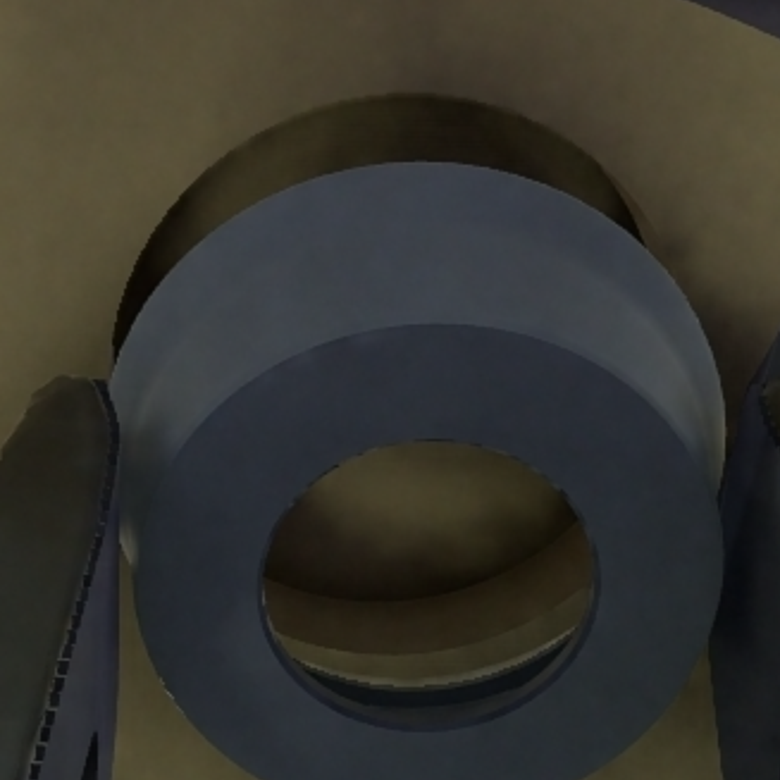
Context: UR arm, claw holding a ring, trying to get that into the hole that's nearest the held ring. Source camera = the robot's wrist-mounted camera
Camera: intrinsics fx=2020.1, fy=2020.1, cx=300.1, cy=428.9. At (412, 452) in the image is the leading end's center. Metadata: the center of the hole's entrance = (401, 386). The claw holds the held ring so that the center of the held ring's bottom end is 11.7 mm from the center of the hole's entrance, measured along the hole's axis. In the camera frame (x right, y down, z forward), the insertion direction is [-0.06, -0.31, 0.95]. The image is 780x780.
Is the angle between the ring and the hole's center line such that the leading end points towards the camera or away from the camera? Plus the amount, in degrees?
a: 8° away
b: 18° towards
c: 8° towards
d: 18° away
c
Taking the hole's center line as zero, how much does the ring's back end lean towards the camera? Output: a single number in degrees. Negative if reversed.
-8
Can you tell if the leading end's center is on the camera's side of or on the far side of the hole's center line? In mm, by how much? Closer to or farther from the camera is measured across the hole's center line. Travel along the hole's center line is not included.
0 mm
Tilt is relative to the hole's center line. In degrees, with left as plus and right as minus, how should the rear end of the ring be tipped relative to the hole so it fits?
-6°
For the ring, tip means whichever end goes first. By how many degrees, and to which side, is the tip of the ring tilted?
6° to the right
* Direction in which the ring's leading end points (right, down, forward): [-0.01, -0.46, 0.89]
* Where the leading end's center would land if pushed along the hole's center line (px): (392, 394)
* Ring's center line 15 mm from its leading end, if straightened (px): (443, 544)
